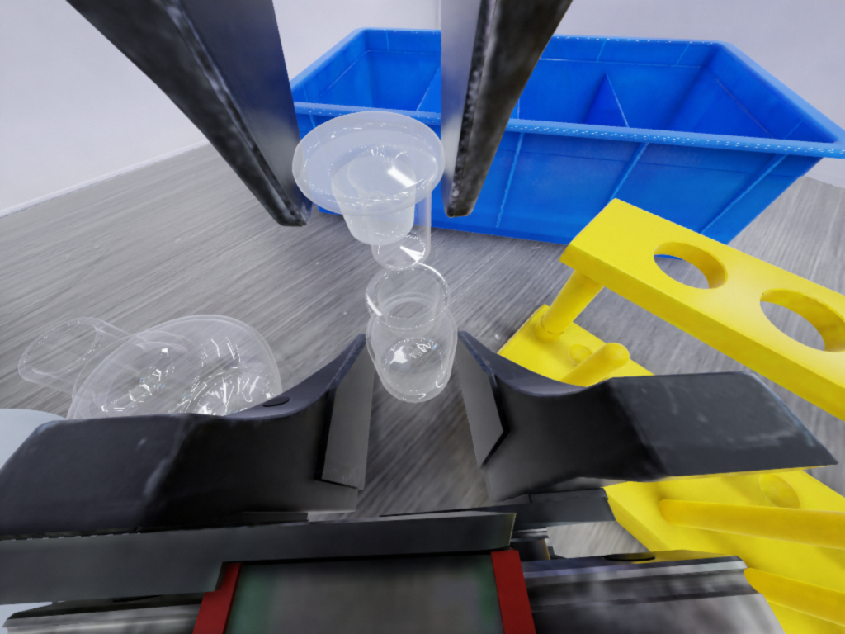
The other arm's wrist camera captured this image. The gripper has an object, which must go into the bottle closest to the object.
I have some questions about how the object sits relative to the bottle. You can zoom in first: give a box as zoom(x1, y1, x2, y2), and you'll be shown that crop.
zoom(250, 90, 540, 380)
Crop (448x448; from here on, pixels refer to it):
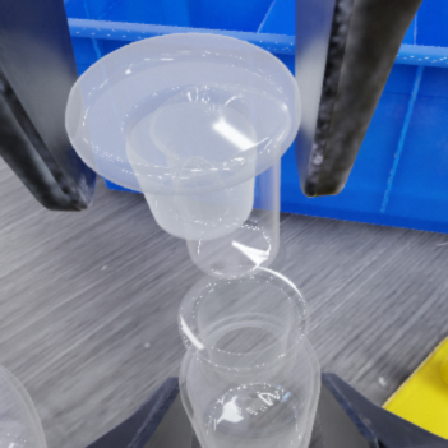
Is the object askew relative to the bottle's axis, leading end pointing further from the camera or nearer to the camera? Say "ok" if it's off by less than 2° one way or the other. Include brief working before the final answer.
If it were straight, the object would be seen about 53° from end-on
It's seen about 47° from end-on
Its back end leans 53 - 47 = 6° nearer to the camera, so its leading end points further from the camera
So: Further
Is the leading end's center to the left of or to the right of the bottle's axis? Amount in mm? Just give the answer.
Left, 5.7 mm
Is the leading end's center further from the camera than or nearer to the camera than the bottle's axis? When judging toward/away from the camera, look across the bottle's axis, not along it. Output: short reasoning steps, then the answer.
Leading end at [202, 201], bottle at [243, 312]
Gap along the axis ≈ 25.7 mm
Pushed straight in, it lands at [216, 283]
Its miss has a component of 32.0 px further from the camera
Scale that way ≈ 3.02 px/mm
Offset = 32.0 / 3.02 = 10.6 mm
So: Further
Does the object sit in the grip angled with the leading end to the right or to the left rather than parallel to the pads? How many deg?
0°
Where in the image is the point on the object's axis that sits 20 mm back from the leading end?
[185, 108]
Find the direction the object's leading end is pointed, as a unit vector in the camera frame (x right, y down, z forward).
[0.00, 0.46, 0.89]
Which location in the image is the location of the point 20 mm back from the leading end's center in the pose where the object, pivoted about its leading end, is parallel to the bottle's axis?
[185, 102]
